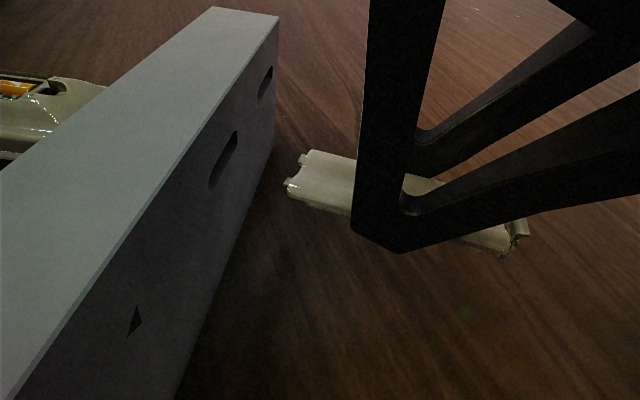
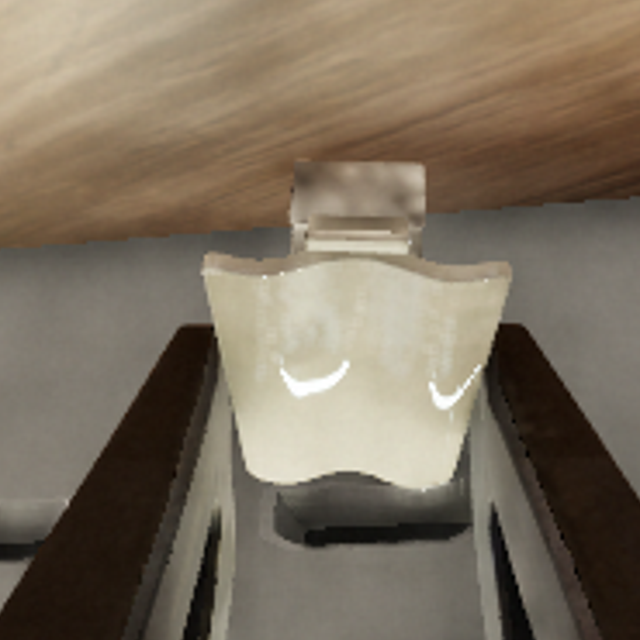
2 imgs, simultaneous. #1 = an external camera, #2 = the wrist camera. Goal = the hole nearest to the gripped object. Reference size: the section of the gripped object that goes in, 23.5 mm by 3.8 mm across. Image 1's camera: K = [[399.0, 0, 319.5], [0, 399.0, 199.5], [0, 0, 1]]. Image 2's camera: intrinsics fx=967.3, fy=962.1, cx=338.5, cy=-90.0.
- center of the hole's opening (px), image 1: (224, 159)
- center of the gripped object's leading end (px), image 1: (292, 169)
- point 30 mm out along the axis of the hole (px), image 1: (331, 176)
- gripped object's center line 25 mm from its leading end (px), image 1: (381, 193)
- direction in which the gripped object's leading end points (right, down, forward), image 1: [-0.96, -0.26, 0.14]
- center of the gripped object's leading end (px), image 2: (349, 472)
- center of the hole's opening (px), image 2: (373, 513)
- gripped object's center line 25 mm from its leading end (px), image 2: (352, 398)
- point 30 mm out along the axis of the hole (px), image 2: (336, 443)
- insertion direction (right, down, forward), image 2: [0.16, 0.69, 0.70]
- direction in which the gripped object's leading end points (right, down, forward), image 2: [0.00, 0.71, 0.71]
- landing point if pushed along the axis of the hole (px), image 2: (371, 513)
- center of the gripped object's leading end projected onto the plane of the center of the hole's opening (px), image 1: (224, 158)
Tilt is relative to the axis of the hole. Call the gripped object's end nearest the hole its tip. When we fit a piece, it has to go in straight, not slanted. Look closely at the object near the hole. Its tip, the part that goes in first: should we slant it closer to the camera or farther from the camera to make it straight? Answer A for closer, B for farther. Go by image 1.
A
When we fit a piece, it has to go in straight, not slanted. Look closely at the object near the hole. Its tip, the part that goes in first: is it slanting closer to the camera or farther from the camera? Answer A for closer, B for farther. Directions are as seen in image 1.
B
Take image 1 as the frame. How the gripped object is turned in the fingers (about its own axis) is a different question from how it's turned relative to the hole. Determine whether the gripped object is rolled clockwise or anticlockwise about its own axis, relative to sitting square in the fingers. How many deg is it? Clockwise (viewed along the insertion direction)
2° clockwise
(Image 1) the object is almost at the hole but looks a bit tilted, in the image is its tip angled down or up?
its tip is angled up.
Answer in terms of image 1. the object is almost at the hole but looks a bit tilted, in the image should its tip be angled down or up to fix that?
its tip should be angled down.
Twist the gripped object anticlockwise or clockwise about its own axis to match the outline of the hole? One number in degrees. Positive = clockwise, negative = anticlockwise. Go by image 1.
-2
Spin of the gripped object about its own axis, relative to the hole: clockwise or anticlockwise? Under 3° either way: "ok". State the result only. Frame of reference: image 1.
ok
